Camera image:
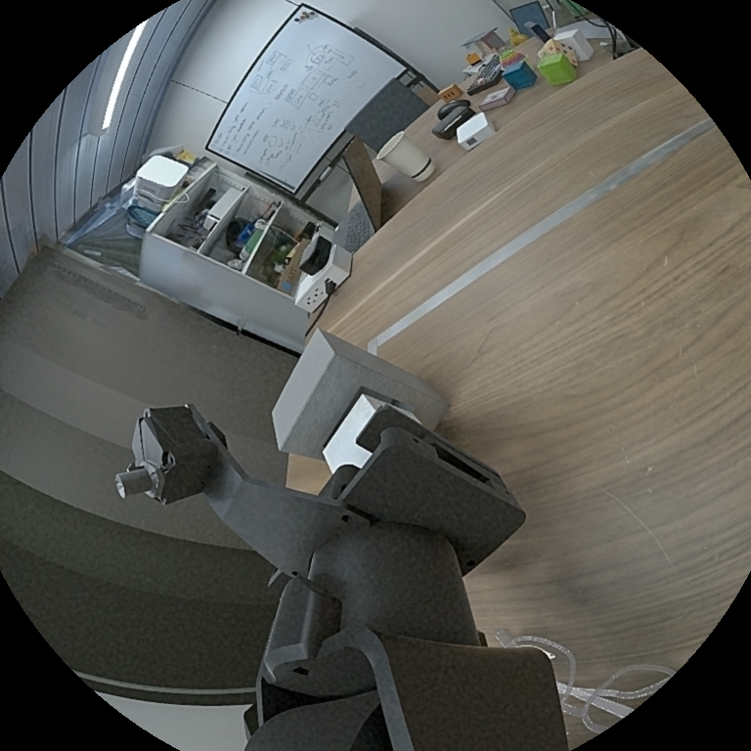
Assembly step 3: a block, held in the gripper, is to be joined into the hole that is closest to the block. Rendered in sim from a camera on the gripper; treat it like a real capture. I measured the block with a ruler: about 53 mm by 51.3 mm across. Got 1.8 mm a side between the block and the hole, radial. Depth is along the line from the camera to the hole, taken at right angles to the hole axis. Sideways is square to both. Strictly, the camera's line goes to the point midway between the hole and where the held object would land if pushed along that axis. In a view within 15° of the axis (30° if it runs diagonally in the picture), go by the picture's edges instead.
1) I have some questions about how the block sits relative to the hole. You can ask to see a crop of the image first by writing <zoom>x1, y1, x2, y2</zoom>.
<zoom>260, 300, 470, 510</zoom>
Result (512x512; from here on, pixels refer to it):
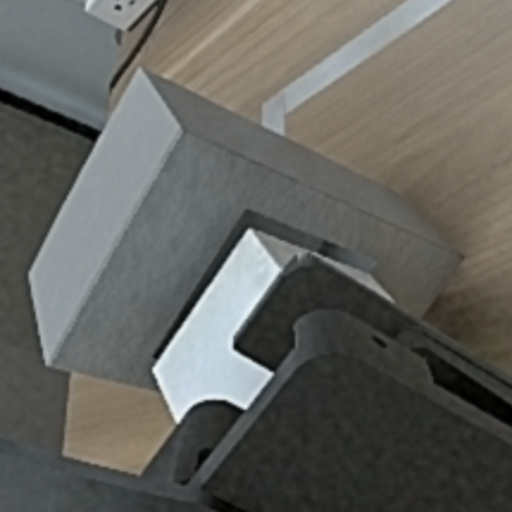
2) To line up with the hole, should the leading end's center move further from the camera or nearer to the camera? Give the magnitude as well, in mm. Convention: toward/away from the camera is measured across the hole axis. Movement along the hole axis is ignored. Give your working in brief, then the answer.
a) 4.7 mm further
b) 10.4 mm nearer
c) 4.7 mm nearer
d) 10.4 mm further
Leading end at (264, 320), hole at (268, 309)
Gap along the axis ≈ 7.9 mm
Pushed straight in, it lands at (254, 305)
Its miss has a component of 10.7 px nearer to the camera
Scale that way ≈ 2.3 px/mm
Offset = 10.7 / 2.3 = 4.7 mm
Answer: a
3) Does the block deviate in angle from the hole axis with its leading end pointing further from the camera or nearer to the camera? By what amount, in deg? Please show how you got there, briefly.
If it were straight, the block would be seen about 45° from end-on
It's seen about 49° from end-on
Its rear end leans 49 - 45 = 4° further from the camera, so its leading end points nearer to the camera
Answer: Nearer, 4°
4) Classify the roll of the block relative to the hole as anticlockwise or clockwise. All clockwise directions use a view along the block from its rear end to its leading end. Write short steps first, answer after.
Across its leading end, its midline runs from (218, 382) to (314, 251)
Matched to the hole, that would run from (220, 383) to (312, 250)
So it's rolled about 2° clockwise
Answer: Clockwise
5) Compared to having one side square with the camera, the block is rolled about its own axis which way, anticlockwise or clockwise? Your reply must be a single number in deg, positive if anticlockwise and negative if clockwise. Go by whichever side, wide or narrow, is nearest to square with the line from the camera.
30
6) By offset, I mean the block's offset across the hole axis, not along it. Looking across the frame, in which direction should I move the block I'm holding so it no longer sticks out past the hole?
To the right.
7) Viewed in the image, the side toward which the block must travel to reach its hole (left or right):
Right
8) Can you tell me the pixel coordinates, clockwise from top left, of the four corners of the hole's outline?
(245, 207), (378, 261), (286, 388), (151, 357)
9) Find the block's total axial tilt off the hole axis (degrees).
4°
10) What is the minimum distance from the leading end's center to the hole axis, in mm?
5.5 mm
